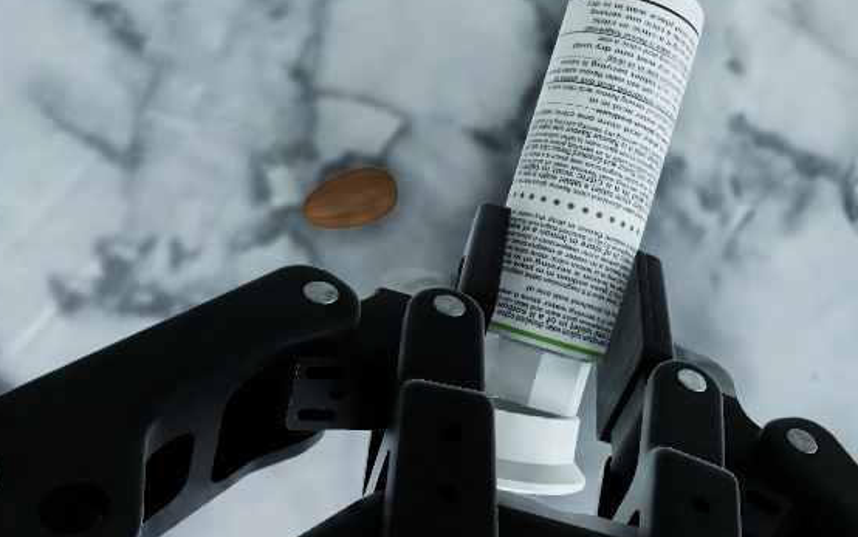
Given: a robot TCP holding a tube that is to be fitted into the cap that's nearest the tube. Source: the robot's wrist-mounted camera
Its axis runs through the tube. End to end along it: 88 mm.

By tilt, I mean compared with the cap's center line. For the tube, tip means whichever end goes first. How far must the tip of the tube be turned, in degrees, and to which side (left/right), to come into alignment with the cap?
6 degrees, right
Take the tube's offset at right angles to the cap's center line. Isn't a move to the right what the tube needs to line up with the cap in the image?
No
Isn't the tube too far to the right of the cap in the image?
Yes
